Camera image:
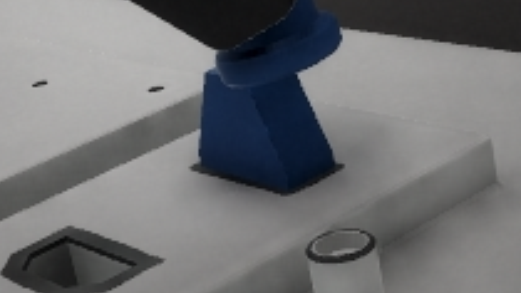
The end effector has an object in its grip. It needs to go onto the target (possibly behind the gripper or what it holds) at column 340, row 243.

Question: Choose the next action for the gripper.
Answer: Tilt the object's upper end 10° to the right and 3° nearer to the camera, pivoting on its leading end. Move the object 2.8 mm to the right and 1.9 mm nearer to the camera. Then push it straight on.
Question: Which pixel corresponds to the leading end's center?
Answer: (283, 62)
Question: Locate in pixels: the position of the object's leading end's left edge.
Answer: (223, 83)
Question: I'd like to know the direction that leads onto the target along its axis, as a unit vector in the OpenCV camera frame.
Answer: [0.19, 0.93, 0.32]
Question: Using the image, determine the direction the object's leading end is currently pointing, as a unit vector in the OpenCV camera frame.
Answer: [0.35, 0.90, 0.26]
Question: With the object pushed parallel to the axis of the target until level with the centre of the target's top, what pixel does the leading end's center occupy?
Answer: (316, 240)
